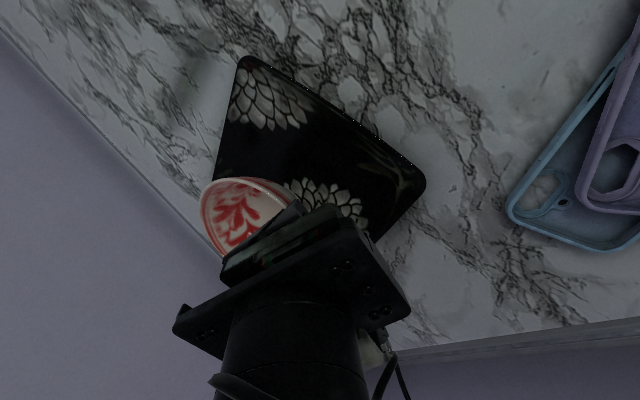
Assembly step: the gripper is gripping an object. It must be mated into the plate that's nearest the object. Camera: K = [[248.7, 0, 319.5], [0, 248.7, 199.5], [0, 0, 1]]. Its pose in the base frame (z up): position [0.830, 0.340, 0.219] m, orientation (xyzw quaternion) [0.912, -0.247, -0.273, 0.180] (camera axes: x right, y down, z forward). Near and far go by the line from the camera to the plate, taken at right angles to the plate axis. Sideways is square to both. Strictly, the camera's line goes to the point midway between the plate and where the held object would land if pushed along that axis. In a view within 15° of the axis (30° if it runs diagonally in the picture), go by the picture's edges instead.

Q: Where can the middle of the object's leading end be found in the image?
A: (282, 205)
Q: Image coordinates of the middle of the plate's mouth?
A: (292, 193)
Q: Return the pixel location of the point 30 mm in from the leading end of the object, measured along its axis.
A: (267, 221)
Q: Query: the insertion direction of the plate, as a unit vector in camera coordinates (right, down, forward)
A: [0.41, -0.46, 0.79]
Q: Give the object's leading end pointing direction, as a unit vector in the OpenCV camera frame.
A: [0.39, -0.50, 0.78]
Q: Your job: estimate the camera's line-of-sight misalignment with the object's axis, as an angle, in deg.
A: 46 degrees
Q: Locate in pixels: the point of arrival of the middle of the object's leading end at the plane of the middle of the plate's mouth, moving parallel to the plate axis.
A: (284, 203)
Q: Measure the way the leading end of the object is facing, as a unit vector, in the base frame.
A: [0.00, 0.04, -1.00]
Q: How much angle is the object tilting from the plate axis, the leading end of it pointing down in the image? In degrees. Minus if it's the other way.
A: -2
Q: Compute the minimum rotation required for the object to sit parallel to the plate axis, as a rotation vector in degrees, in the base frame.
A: [-2, 0, 0]
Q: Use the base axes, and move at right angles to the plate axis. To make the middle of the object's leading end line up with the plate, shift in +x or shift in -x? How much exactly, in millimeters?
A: +x, 17 mm
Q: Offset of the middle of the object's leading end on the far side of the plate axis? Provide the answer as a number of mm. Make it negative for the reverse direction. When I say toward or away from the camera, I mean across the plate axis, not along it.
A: 18
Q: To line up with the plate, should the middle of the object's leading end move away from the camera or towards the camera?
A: Towards
